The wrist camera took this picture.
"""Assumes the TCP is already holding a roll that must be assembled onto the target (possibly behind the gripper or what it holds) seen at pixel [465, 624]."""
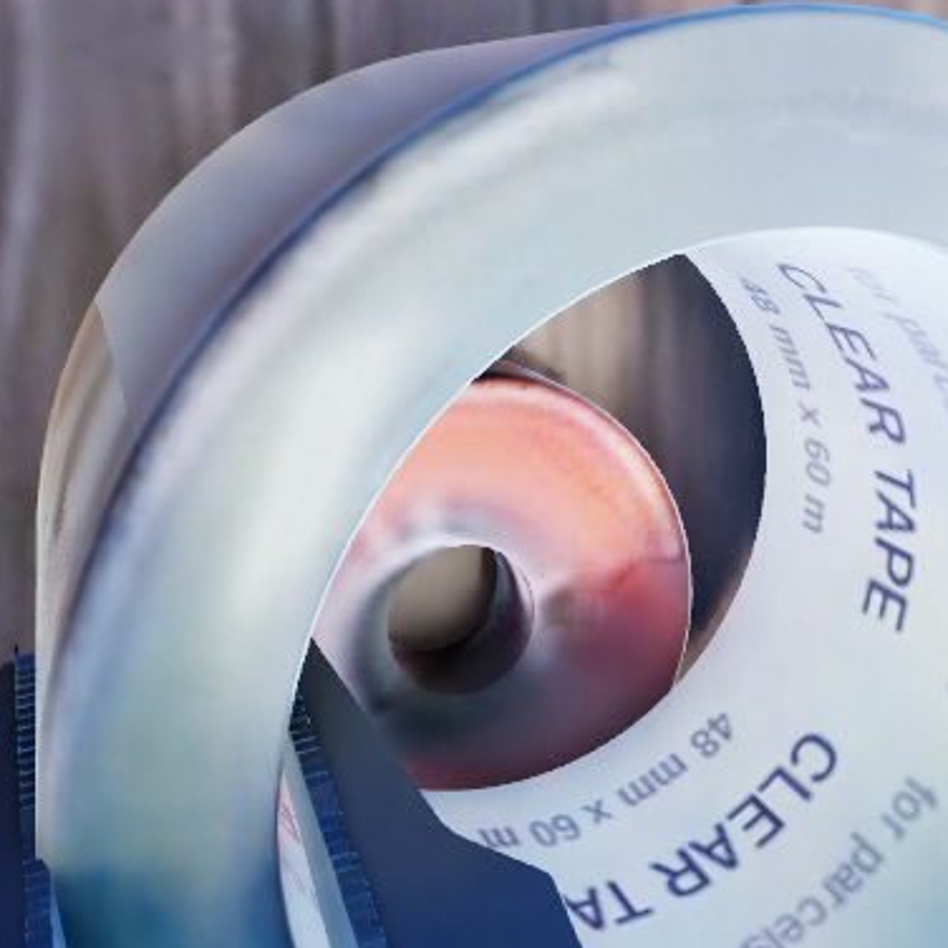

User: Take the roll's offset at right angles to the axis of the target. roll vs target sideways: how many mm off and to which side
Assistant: 2.3 mm, right
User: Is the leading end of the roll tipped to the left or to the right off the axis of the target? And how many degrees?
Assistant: left, 1 degree
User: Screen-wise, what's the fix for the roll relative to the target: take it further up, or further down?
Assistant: Take it further down on the screen.
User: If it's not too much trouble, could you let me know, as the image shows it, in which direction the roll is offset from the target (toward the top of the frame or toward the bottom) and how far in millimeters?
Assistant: Toward the top of the frame, 18.9 mm
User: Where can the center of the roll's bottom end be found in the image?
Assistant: (490, 492)
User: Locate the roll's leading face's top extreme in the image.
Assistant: (498, 44)
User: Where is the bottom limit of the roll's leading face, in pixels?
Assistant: (483, 907)
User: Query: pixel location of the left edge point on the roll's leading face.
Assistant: (35, 527)
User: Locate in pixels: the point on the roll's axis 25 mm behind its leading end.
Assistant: (574, 563)
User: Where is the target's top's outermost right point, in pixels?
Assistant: (696, 602)
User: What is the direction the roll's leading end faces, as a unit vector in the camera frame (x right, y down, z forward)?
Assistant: [-0.23, -0.10, 0.97]
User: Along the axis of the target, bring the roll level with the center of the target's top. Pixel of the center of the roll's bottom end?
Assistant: (483, 486)
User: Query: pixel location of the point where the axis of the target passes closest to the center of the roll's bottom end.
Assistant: (472, 633)
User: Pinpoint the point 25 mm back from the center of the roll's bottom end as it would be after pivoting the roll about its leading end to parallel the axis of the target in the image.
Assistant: (571, 560)
